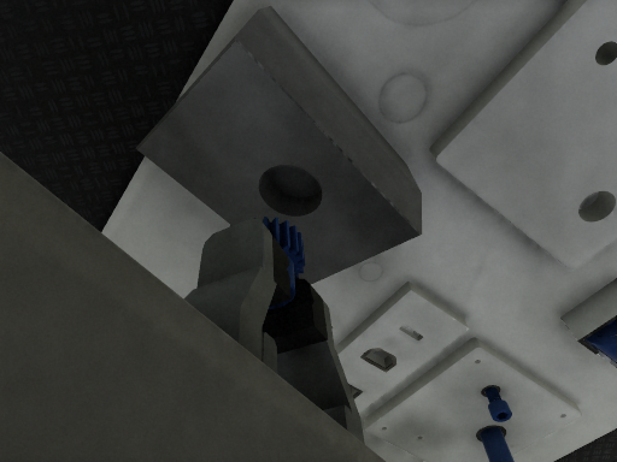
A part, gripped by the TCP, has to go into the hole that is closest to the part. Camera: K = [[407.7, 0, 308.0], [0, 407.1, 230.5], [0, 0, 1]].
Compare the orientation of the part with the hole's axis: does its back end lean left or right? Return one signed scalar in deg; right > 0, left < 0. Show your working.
Leading end at [267, 241]
10 mm back along its center line: [267, 266]
If it were straight, that would be at [258, 265]
The difference has a component of 8.7 px right
At about 3.37 px/mm, that's 8.7 / 3.37 = 2.6 mm
Its back end leans asin(2.6 / 10) = 15° that way, so its leading end points left
=> +15

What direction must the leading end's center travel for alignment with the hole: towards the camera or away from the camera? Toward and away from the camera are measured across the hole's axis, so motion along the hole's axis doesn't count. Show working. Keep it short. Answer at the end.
Leading end at [267, 241], hole at [290, 192]
Gap along the axis ≈ 32.7 mm
Pushed straight in, it lands at [290, 179]
Its miss has a component of 11.8 px towards the camera
Scale that way ≈ 2.03 px/mm
Offset = 11.8 / 2.03 = 5.8 mm
=> away
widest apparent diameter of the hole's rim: 65 px
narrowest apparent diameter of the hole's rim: 49 px
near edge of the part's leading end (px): [275, 217]
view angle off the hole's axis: 41 deg
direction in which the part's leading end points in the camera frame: [-0.08, -0.72, 0.69]
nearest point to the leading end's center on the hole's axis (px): [267, 254]
